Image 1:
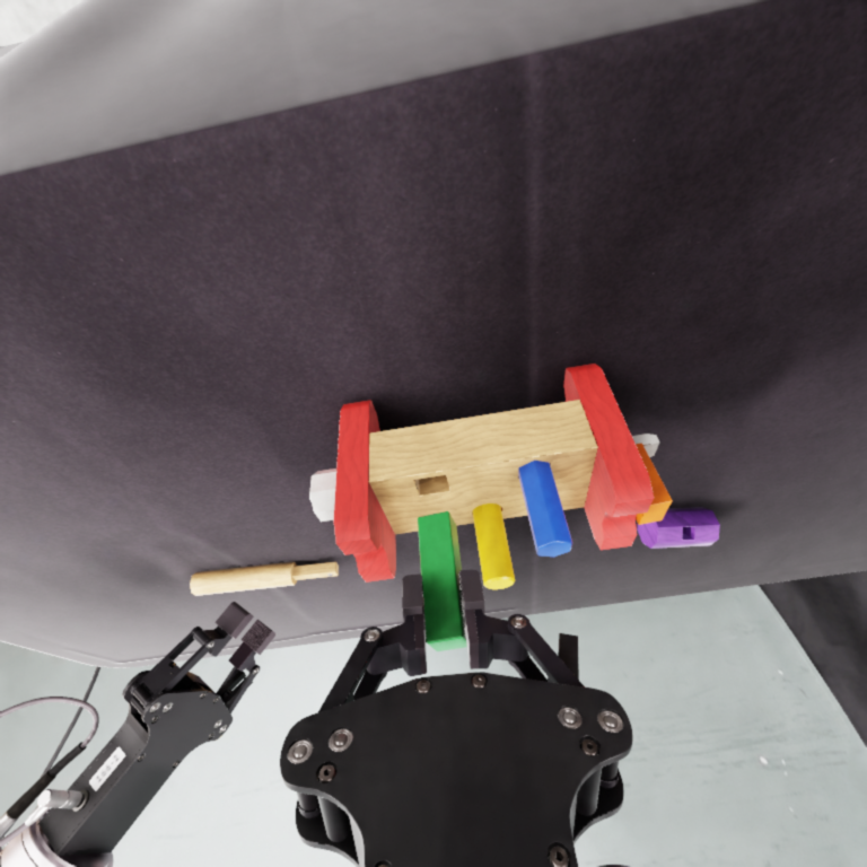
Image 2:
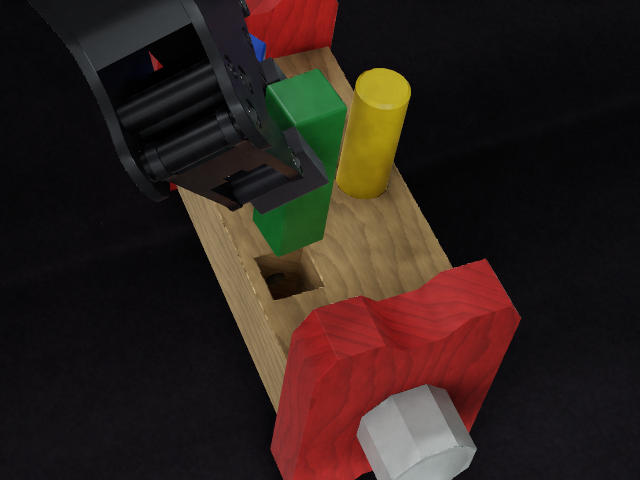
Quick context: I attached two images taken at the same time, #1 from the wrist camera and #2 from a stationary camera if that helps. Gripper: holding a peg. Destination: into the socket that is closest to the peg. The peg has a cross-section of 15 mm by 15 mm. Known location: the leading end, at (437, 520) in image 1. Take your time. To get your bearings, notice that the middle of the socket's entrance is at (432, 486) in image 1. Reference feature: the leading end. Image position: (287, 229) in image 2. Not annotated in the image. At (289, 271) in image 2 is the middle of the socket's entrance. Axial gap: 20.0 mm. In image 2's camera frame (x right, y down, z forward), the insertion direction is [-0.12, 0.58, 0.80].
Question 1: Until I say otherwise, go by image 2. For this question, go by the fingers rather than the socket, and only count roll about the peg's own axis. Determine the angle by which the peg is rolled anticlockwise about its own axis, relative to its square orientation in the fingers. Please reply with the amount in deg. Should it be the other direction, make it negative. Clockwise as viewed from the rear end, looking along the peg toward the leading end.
+14
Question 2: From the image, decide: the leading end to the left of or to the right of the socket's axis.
left
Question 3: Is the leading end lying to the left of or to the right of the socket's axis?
left
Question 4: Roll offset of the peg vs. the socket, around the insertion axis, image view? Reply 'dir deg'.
ccw 7
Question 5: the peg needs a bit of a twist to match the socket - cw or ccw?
cw
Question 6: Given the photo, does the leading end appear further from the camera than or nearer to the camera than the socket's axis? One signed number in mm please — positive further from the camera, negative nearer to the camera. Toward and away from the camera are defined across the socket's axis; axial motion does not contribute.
-0.5
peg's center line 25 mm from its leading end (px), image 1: (442, 572)
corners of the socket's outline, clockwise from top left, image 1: (414, 480), (446, 475), (450, 491), (419, 496)
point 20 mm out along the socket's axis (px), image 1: (436, 522)
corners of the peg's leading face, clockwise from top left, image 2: (250, 219), (298, 200), (325, 240), (276, 260)
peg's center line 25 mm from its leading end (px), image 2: (296, 172)
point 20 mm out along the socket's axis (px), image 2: (296, 229)
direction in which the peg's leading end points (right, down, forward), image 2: [-0.11, 0.58, 0.81]
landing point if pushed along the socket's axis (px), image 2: (281, 271)
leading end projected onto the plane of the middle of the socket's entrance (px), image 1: (433, 483)
